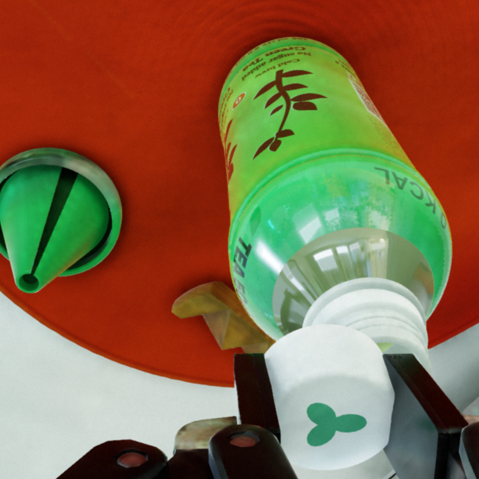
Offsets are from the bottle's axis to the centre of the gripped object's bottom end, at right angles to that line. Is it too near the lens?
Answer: Yes
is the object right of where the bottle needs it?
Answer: no
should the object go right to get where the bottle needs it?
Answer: yes
